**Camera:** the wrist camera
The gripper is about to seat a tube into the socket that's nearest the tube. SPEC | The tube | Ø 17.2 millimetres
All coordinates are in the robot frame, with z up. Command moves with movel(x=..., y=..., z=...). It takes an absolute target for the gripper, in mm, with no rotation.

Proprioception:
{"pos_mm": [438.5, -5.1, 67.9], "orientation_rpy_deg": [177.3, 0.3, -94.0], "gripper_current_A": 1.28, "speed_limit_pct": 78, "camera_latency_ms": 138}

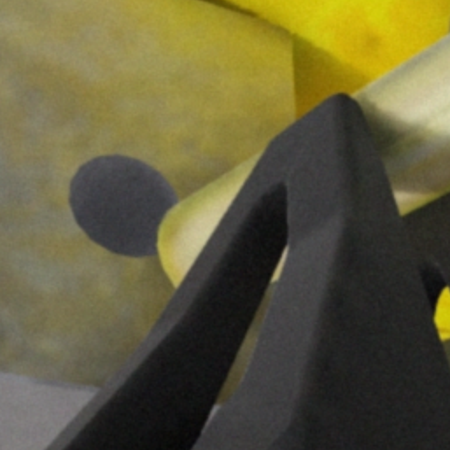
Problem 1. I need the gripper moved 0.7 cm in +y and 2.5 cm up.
movel(x=438.5, y=1.9, z=92.9)

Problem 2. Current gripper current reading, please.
1.28 A
